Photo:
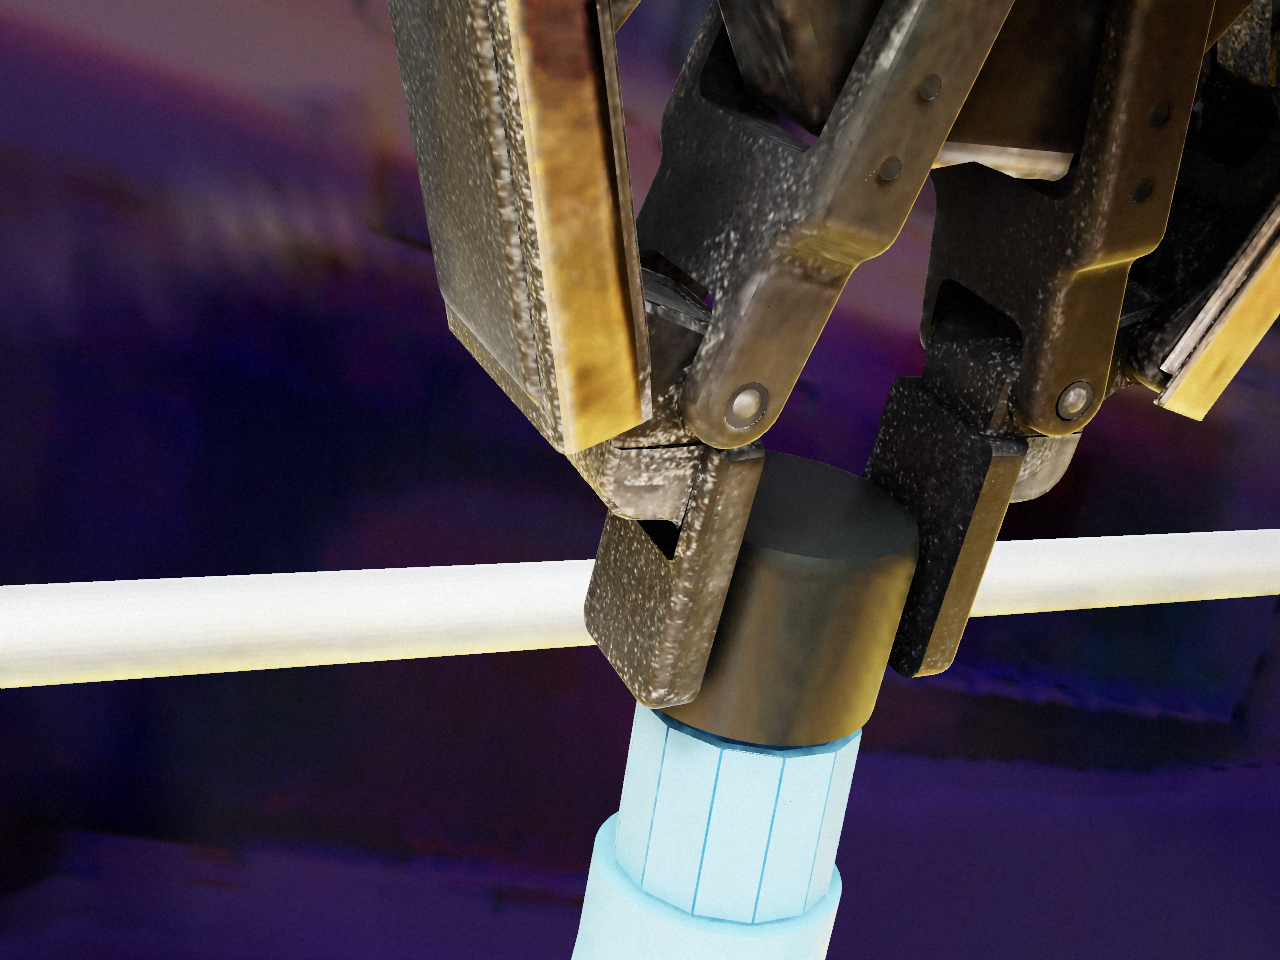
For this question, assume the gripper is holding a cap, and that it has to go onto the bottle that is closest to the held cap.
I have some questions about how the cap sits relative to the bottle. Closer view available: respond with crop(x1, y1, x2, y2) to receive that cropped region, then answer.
crop(560, 440, 1010, 890)
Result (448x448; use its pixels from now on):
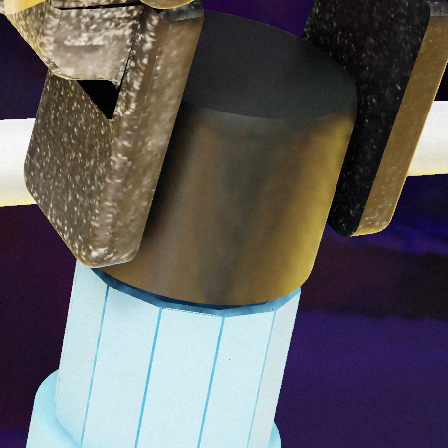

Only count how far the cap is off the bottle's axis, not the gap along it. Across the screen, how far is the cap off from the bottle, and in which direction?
2 mm to the left

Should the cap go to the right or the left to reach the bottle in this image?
The right

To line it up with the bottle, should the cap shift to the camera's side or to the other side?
the camera's side

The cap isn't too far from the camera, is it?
Yes, it is.

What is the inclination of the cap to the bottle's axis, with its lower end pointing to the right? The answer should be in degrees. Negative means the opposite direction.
-2

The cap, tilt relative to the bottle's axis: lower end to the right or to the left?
Left

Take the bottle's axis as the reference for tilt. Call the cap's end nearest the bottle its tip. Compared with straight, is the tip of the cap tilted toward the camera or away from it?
The tip is tilted 4° away from the camera.

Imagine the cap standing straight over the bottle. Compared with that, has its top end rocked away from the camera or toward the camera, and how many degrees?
Toward the camera, 4 degrees.

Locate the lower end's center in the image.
[182, 232]

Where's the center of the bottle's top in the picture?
[188, 260]

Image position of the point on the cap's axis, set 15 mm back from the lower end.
[204, 137]

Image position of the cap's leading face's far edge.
[193, 175]

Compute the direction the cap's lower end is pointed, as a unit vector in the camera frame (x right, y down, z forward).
[-0.18, 0.91, 0.37]

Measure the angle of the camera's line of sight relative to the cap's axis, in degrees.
62

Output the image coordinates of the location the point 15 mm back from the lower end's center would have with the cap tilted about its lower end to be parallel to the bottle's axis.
[200, 133]

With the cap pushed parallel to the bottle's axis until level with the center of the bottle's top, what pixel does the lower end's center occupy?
[178, 255]

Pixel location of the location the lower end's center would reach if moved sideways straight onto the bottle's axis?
[193, 236]

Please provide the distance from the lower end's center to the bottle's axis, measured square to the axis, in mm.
2
